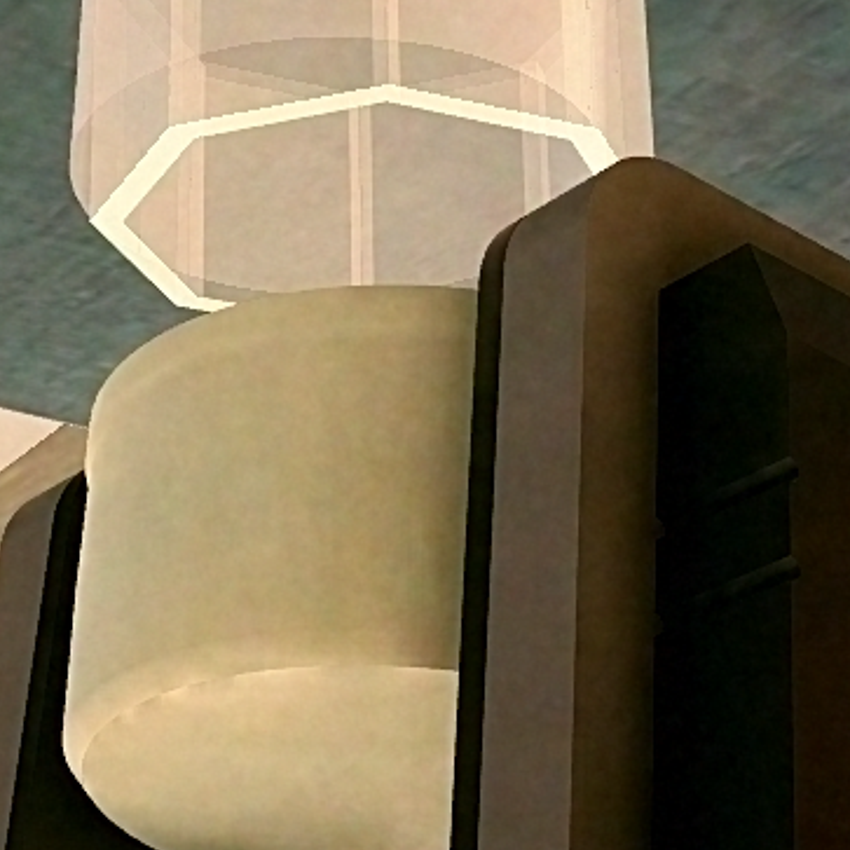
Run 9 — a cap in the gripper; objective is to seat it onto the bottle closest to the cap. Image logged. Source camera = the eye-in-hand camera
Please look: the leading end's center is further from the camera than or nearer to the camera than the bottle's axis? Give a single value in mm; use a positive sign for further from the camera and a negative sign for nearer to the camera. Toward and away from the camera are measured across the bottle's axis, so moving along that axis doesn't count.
6.8
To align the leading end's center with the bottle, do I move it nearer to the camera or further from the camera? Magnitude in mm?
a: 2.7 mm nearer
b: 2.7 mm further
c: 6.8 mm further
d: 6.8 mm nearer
d
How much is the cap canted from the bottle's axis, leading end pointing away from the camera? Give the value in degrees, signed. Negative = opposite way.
7
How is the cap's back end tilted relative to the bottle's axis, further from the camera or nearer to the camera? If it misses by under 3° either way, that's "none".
Nearer
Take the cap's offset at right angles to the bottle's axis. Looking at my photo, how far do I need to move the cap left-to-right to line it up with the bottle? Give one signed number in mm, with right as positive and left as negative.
-2.0 mm
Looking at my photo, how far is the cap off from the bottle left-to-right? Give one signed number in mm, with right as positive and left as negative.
+2.0 mm
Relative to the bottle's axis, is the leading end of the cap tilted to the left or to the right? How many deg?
Right, 4°
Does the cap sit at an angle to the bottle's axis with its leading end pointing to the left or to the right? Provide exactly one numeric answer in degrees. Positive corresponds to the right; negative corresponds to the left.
4
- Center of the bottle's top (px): [374, 223]
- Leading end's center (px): [422, 460]
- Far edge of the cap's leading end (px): [421, 603]
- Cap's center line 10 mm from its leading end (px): [411, 654]
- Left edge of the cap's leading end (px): [91, 445]
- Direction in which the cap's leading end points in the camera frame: [0.08, -0.86, 0.50]
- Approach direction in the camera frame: [0.00, -0.91, 0.41]
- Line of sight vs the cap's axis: 62°
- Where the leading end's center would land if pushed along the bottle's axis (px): [418, 284]
